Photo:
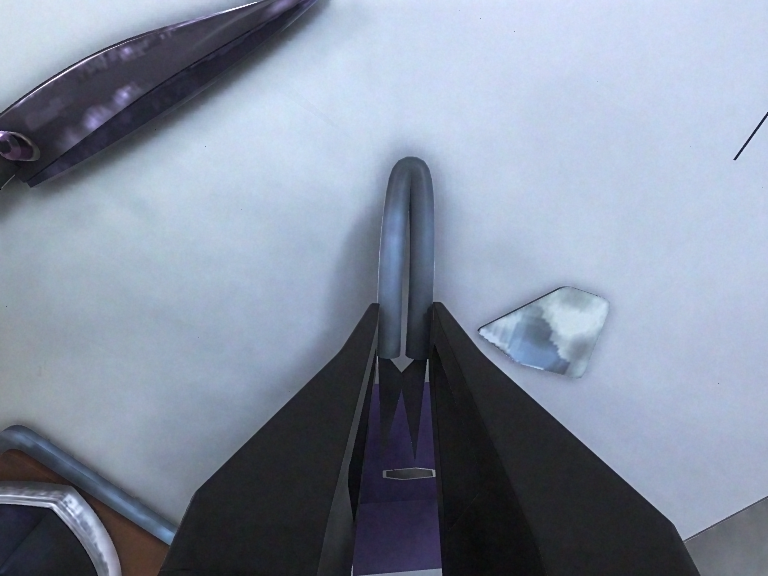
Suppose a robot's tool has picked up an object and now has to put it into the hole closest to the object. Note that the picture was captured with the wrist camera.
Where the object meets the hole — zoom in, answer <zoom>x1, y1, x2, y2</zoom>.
<zoom>290, 290, 500, 500</zoom>
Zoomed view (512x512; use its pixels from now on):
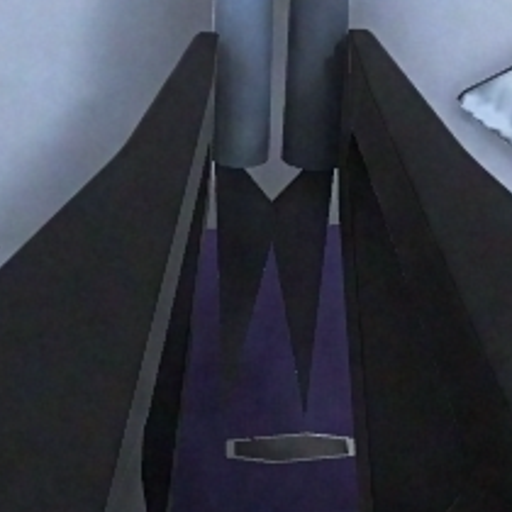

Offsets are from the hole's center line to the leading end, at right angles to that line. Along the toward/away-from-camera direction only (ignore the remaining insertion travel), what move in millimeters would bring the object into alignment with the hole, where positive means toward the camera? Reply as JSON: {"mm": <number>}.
{"mm": 2.0}

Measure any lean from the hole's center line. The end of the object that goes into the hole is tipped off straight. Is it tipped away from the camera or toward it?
toward

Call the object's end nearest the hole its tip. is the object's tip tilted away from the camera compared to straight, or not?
no

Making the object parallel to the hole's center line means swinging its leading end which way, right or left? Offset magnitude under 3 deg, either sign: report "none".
none
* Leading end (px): (263, 419)
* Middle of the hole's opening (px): (291, 447)
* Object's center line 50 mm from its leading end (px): (277, 106)
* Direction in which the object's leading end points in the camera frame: [-0.04, 0.99, 0.09]
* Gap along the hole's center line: 2.6 mm
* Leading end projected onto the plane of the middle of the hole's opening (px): (263, 431)
